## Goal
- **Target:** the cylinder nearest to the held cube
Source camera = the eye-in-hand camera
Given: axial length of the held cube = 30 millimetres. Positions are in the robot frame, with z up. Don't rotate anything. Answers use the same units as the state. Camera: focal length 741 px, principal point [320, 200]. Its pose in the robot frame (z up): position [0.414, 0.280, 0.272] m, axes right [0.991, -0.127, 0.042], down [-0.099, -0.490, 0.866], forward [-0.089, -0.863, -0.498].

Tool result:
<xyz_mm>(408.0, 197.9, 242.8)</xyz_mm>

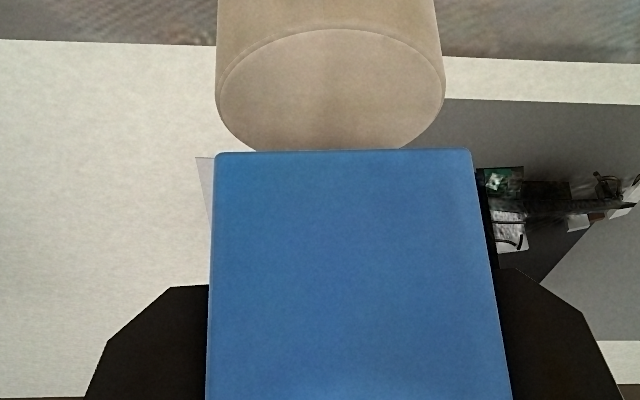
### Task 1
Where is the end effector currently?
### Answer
(408.0, 197.9, 242.8)

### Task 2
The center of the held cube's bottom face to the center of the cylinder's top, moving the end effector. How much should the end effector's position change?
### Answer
(0.2, 1.7, -14.5)
